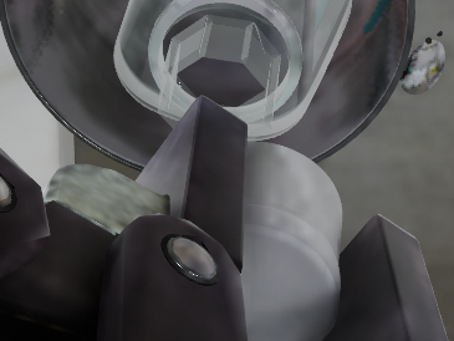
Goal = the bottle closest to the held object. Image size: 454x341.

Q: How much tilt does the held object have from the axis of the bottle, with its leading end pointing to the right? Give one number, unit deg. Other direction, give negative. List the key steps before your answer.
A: Leading end at (256, 212)
10 mm back along its center line: (249, 259)
If it were straight, that would be at (251, 259)
The difference has a component of 2.0 px to the left
At about 7.91 px/mm, that's 2.0 / 7.91 = 0.3 mm
Its back end leans asin(0.3 / 10) = 2° that way, so its leading end points to the right
Answer: 2

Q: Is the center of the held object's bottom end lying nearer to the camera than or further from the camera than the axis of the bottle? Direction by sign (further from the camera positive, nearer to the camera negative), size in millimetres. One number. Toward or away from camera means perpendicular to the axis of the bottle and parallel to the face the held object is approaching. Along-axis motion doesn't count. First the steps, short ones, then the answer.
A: Leading end at (256, 212), bottle at (217, 101)
Gap along the axis ≈ 20.4 mm
Pushed straight on, it lands at (266, 130)
Its miss has a component of 21.0 px further from the camera
Scale that way ≈ 5.67 px/mm
Offset = 21.0 / 5.67 = 3.7 mm
Answer: 3.7

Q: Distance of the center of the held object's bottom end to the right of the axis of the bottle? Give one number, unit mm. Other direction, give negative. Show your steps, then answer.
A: Leading end at (256, 212), bottle at (217, 101)
Gap along the axis ≈ 20.4 mm
Pushed straight on, it lands at (266, 130)
Its miss has a component of 52.7 px to the right
Scale that way ≈ 6.73 px/mm
Offset = 52.7 / 6.73 = 7.8 mm
Answer: 7.8

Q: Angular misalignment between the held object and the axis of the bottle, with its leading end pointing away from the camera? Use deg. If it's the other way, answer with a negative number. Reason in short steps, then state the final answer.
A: If it were straight, the held object would be seen about 37° from end-on
It's seen about 37° from end-on
Its back end leans 37 - 37 = 0°
Answer: 0
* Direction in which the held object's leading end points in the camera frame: [0.02, -0.54, 0.84]
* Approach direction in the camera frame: [0.00, -0.54, 0.84]
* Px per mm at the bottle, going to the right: 6.8
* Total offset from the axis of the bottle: 8.7 mm
